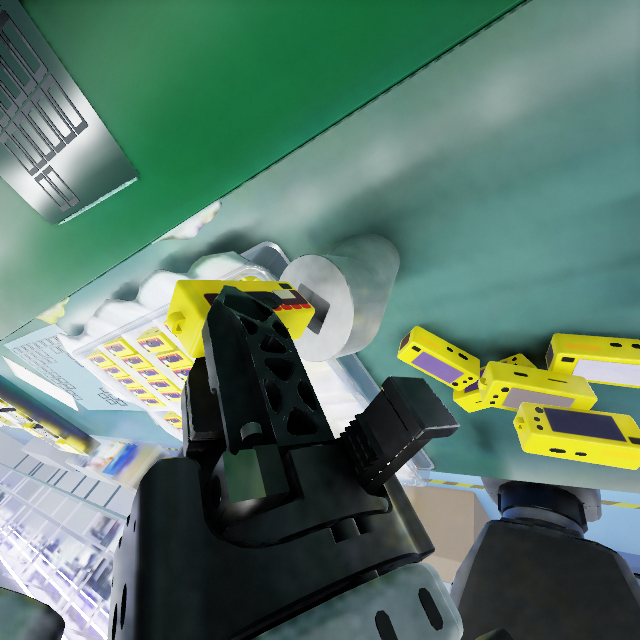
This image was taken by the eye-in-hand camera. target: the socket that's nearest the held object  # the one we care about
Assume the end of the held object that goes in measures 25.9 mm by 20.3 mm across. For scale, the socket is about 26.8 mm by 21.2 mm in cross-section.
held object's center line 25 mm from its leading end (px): x=257, y=312
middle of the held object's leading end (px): x=294, y=309
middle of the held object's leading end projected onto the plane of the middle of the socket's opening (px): x=317, y=308
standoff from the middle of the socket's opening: 17.6 mm
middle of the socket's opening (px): x=309, y=308
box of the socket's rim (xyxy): [289, 282, 331, 336]
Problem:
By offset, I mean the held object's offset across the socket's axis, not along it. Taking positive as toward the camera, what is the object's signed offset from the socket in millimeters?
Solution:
+6.5 mm
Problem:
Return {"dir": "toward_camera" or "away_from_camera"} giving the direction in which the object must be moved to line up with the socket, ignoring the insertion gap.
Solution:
{"dir": "away_from_camera"}
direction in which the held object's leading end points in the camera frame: [0.65, -0.08, 0.76]
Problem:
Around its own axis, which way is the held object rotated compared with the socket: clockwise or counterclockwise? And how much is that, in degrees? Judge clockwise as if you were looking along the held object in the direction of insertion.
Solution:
9° clockwise
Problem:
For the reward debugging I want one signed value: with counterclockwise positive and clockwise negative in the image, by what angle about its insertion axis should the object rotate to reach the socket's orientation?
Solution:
9°
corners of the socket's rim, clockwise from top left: x=300, y=282, x=331, y=304, x=318, y=336, x=289, y=312
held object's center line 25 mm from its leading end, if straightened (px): x=256, y=313
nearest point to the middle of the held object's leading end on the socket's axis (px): x=286, y=310
